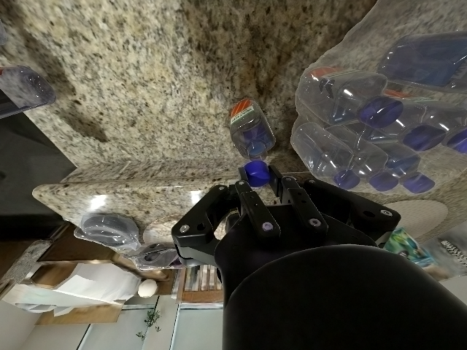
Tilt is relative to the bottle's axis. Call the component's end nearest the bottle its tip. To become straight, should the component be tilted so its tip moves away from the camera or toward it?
It should be tilted so its tip moves away from the camera.
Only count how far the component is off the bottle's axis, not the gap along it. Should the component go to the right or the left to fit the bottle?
It should go to the right.
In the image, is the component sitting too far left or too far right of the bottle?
Left
